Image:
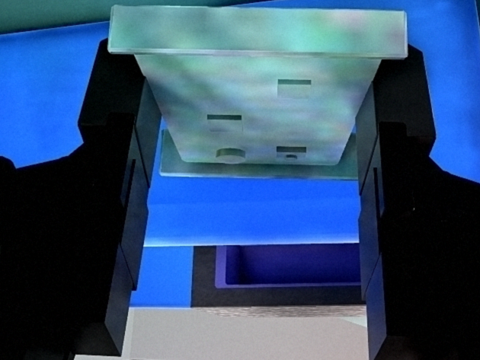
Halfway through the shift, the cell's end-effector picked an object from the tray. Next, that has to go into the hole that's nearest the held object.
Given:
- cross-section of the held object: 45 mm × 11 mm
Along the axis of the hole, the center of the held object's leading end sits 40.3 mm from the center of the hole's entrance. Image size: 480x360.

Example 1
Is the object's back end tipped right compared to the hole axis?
yes
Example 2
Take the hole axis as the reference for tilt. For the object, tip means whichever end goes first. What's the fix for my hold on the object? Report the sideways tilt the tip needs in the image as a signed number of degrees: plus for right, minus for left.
16°
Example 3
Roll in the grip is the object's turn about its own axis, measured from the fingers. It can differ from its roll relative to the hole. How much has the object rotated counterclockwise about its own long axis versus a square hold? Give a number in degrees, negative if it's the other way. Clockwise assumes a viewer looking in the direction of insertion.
1
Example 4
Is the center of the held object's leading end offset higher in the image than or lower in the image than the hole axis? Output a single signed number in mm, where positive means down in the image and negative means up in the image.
-16.6
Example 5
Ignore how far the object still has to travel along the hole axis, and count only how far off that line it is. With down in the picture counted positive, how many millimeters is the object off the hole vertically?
-16.6 mm
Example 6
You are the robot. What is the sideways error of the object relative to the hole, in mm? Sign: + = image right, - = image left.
-1.8 mm
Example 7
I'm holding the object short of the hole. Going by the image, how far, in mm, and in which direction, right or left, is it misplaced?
1.8 mm, left
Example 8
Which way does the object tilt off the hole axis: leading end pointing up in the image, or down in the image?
up
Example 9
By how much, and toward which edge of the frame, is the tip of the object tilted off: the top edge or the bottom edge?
4° toward the top edge
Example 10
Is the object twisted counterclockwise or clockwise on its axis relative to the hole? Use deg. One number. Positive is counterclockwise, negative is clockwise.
-1
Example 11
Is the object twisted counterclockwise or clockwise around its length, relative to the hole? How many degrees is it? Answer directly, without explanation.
clockwise, 1°
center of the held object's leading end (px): (260, 155)
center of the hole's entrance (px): (308, 258)
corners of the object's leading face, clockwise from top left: (162, 129), (359, 134), (360, 181), (159, 176)
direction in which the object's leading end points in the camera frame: [0.01, 0.27, 0.96]
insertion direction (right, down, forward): [0.29, 0.31, 0.91]
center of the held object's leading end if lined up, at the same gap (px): (268, 226)
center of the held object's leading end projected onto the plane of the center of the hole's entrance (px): (300, 200)
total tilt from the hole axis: 16°
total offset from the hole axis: 16.7 mm
